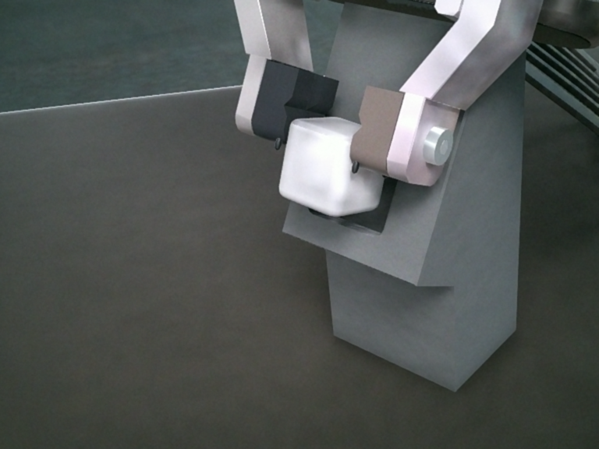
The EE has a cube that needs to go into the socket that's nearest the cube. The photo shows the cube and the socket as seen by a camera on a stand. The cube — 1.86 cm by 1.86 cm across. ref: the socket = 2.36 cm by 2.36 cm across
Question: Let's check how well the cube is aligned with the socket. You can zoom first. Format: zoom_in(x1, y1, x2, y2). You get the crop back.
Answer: zoom_in(210, 30, 470, 290)
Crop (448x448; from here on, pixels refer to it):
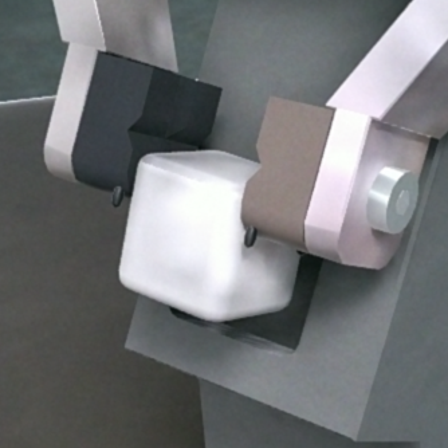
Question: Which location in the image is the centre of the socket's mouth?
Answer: (249, 256)
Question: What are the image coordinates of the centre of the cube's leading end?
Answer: (256, 228)
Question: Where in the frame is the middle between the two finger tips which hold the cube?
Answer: (210, 222)
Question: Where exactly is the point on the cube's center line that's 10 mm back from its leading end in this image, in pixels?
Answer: (212, 233)
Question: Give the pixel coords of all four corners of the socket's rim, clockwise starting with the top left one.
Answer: (207, 156), (341, 196), (293, 361), (164, 313)
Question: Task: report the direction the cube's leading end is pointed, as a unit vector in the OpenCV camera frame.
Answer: [0.64, -0.12, 0.76]
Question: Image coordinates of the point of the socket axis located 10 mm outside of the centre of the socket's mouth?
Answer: (208, 250)
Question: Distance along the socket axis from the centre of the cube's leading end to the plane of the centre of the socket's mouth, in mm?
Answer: 3 mm
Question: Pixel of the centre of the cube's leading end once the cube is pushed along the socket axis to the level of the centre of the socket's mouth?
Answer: (268, 230)
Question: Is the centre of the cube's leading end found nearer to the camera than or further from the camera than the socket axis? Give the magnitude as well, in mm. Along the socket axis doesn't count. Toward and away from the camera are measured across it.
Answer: 2 mm nearer
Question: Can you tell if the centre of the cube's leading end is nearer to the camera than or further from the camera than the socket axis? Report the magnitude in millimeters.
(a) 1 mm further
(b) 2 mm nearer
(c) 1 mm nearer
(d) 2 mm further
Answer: b
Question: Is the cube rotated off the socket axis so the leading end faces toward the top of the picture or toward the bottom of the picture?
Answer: Up
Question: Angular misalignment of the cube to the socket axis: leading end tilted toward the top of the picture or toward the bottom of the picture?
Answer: Up
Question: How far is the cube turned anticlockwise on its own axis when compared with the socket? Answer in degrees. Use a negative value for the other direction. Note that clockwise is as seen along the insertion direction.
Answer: -2
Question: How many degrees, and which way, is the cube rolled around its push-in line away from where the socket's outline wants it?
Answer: 2° clockwise.
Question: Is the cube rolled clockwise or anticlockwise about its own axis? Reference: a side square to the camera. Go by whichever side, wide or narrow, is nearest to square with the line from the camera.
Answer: Clockwise
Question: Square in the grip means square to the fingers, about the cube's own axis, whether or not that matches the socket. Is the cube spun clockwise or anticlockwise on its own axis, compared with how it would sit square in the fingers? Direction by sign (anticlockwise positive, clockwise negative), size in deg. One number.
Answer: -1
